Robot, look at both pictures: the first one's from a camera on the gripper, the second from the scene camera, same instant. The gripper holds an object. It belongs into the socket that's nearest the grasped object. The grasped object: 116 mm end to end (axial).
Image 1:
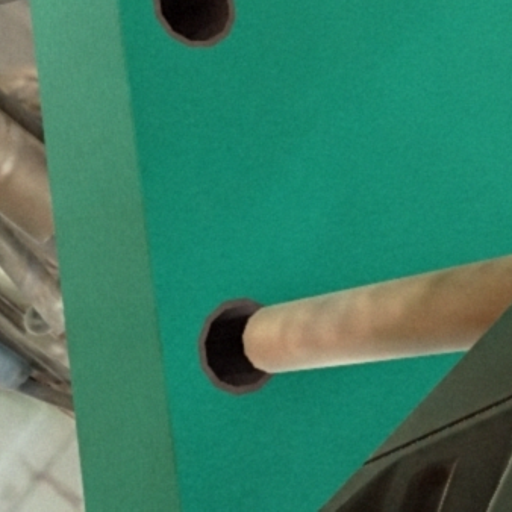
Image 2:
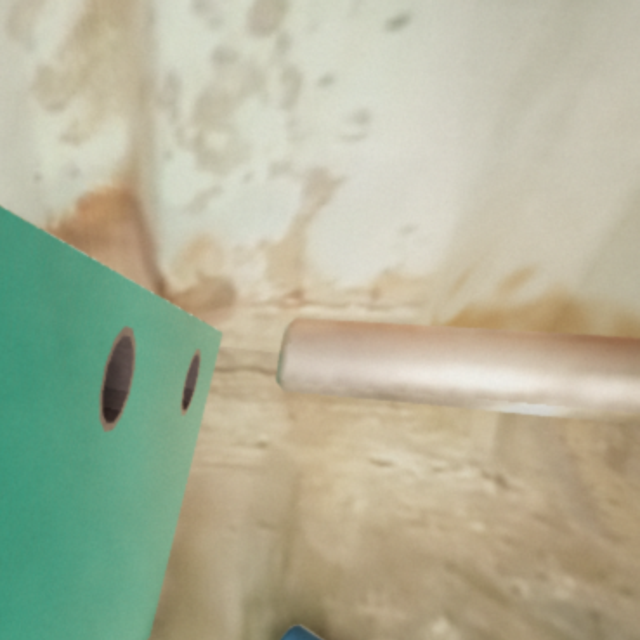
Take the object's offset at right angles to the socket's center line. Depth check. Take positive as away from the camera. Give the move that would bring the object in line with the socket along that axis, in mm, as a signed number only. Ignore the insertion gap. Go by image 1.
+8.0

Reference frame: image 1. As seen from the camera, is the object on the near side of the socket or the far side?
near

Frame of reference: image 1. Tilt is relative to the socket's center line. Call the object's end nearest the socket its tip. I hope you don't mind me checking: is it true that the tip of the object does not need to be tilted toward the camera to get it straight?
No

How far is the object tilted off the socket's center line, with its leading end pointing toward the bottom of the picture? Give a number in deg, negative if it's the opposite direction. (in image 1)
0
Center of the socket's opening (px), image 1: [241, 345]
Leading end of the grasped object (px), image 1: [270, 339]
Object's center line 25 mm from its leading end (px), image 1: [348, 326]
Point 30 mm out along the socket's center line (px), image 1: [340, 328]
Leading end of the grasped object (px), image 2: [281, 354]
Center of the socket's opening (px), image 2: [118, 380]
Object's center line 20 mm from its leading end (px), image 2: [437, 366]
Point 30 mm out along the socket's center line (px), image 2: [315, 421]
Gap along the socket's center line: 22.8 mm
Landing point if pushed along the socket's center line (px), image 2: [129, 327]
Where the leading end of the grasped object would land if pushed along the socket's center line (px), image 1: [198, 352]
